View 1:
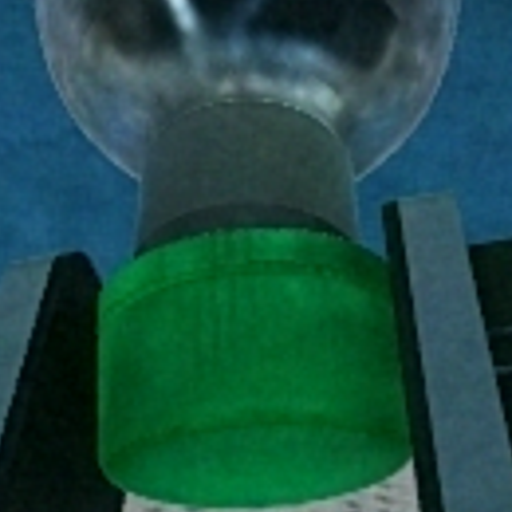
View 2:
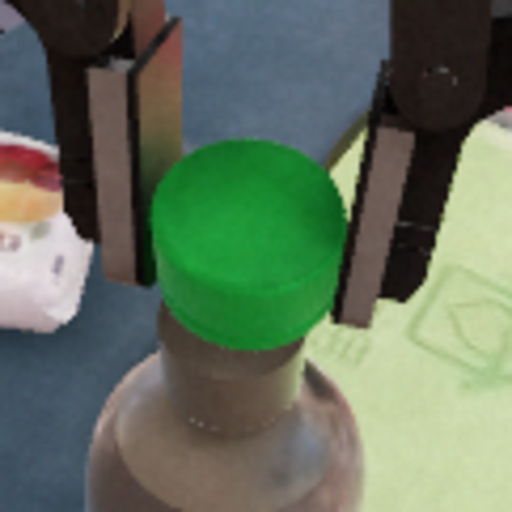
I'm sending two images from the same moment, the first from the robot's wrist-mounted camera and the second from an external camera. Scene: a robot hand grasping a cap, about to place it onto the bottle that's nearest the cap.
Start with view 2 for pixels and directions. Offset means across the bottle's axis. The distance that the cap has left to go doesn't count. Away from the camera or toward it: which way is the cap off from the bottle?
away
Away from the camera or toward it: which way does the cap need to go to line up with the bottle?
toward
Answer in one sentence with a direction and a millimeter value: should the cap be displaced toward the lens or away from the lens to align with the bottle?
It should be displaced 4.8 mm toward the lens.
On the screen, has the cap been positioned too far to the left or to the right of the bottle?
It has been positioned too far to the right.
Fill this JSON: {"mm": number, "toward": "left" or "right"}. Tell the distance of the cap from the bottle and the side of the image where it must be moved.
{"mm": 2.6, "toward": "left"}
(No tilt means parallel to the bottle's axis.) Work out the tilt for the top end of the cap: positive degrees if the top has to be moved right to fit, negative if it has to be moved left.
+1.9°
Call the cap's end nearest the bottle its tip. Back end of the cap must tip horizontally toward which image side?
Right
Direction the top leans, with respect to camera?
Toward the camera.
